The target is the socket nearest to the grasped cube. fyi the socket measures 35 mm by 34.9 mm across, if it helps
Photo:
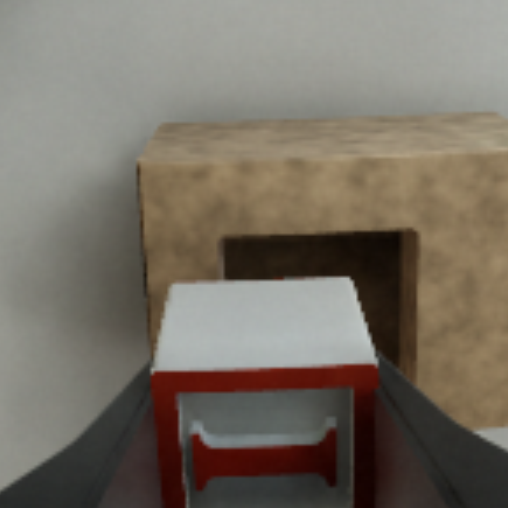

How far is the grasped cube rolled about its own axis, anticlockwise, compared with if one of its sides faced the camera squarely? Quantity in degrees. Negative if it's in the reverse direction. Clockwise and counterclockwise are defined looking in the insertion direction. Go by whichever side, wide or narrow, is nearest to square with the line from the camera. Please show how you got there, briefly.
Across its leading end, its midline runs from [174, 362] to [352, 356]
Square to the camera, that would run from [174, 363] to [352, 355]
So it's rolled about 1° clockwise
Answer: -1
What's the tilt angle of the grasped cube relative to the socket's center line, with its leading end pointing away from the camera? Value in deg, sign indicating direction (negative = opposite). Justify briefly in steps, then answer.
If it were straight, the grasped cube would be seen about 26° from end-on
It's seen about 27° from end-on
Its back end leans 27 - 26 = 1° further from the camera, so its leading end points nearer to the camera
Answer: -1
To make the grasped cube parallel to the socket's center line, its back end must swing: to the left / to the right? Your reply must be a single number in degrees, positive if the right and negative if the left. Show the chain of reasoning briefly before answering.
Leading end at [263, 360]
30 mm back along its center line: [268, 459]
If it were straight, that would be at [265, 455]
The difference has a component of 2.5 px to the right
At about 7.43 px/mm, that's 2.5 / 7.43 = 0.3 mm
Its back end leans asin(0.3 / 30) = 1° that way, so its leading end points to the left
Answer: -1
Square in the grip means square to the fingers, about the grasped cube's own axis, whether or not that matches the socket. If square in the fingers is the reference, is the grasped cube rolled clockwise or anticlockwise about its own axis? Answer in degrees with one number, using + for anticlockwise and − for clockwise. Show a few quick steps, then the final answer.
Across its leading end, its midline runs from [174, 362] to [352, 356]
Square in the fingers, that would run from [174, 364] to [352, 355]
So it's rolled about 1° clockwise
Answer: -1
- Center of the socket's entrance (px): [320, 325]
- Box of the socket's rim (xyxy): [217, 228, 419, 413]
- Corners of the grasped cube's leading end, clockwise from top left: [168, 282], [352, 275], [351, 429], [180, 436]
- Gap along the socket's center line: 10.2 mm
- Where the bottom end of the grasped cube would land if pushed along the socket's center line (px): [263, 335]
